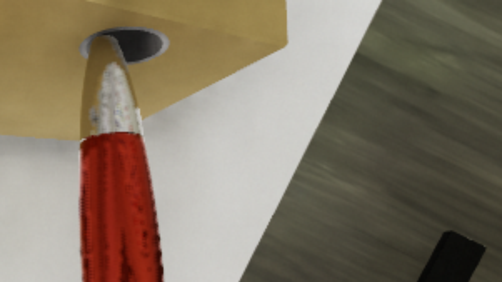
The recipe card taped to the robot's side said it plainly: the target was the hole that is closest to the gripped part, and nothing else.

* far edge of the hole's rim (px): [124, 62]
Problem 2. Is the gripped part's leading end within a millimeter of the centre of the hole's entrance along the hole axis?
yes
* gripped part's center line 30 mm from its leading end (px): [119, 237]
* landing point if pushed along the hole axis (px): [103, 35]
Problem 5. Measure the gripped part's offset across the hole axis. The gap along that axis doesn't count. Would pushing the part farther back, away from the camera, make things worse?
No
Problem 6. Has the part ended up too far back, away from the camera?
No
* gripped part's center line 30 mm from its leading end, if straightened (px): [116, 237]
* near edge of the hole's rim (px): [123, 29]
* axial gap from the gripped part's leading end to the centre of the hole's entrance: 0.06 cm
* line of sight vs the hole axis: 67.5 degrees
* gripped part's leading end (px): [104, 39]
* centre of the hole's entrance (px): [124, 47]
